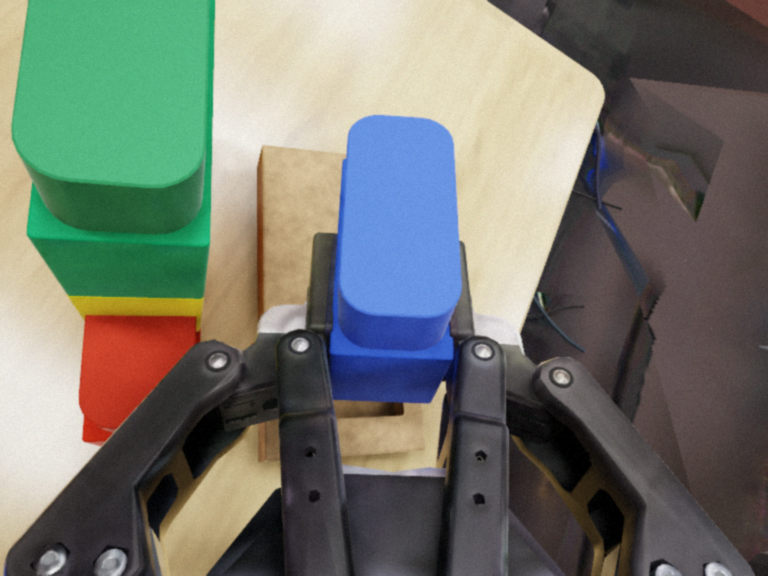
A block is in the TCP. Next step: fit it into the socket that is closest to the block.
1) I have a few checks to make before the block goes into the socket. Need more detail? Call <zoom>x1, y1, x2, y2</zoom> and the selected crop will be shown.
<zoom>170, 80, 520, 430</zoom>
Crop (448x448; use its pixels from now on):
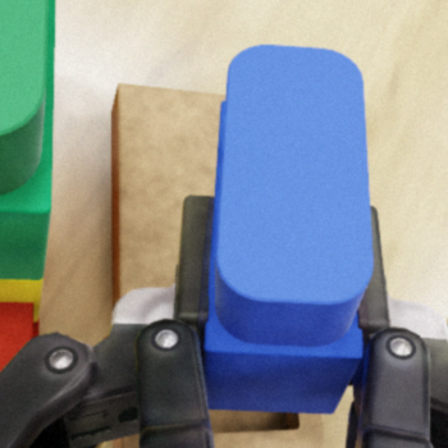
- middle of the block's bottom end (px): x=272, y=294
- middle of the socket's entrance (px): x=239, y=320
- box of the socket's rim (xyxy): [181, 215, 299, 434]
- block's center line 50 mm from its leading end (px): x=291, y=185
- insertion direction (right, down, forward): [-0.32, 0.29, 0.90]
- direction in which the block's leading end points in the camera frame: [-0.08, 0.47, 0.88]
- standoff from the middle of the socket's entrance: 29.8 mm
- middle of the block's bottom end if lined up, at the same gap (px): x=271, y=295
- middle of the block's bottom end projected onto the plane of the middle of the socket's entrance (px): x=241, y=319

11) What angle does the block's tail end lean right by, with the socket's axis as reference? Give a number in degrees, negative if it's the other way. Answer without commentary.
-14

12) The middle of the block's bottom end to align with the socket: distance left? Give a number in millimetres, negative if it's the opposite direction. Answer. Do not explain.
0.5

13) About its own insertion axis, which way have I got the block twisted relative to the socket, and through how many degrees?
Clockwise, through 7 degrees.

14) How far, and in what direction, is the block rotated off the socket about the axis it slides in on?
7 degrees clockwise

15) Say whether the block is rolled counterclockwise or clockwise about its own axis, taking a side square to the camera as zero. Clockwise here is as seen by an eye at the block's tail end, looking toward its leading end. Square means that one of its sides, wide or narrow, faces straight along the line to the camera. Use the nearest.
counterclockwise

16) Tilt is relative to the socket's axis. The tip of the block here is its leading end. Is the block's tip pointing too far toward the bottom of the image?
Yes

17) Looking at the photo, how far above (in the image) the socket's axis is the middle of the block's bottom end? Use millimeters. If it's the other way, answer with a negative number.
0.3
